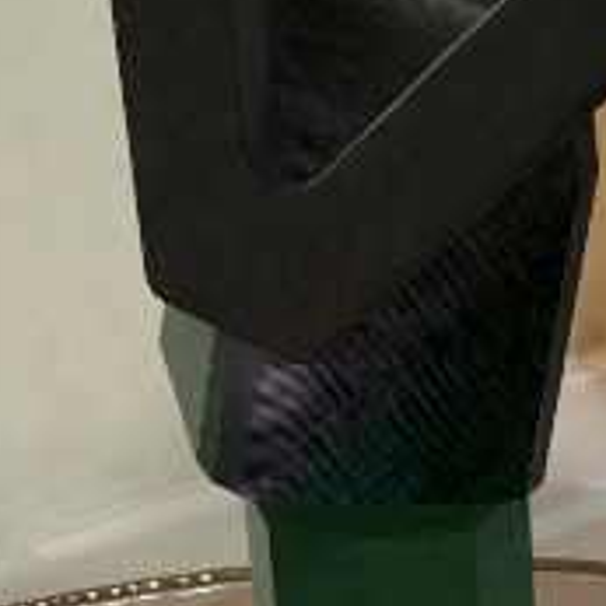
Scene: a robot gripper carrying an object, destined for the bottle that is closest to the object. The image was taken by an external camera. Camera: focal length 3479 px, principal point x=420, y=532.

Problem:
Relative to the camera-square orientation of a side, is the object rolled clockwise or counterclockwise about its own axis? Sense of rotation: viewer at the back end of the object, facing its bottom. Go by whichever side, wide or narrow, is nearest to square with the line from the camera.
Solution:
Counterclockwise
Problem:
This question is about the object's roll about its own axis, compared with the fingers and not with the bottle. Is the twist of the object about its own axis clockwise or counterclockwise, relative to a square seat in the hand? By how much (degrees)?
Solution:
Counterclockwise, 31°
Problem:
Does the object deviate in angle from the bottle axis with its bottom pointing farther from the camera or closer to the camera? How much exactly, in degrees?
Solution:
Farther, 4°
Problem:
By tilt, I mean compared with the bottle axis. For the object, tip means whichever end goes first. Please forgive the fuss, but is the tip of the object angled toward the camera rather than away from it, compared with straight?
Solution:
No
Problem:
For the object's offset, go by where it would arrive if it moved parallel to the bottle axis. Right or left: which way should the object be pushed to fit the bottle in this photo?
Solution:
It should be pushed to the right.
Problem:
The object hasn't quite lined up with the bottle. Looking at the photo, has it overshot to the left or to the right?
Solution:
It has overshot to the left.
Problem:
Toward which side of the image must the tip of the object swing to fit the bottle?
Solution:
Right
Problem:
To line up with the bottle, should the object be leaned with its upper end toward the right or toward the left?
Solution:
Its upper end should be leaned toward the left.
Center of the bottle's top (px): x=384, y=477
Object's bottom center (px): x=348, y=402
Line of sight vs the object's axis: 59°
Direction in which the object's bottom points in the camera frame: [-0.15, 0.83, 0.54]
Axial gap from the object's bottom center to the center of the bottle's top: 6.5 mm
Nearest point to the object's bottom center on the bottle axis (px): x=379, y=407
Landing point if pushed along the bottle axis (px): x=353, y=471
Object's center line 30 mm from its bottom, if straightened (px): x=321, y=63
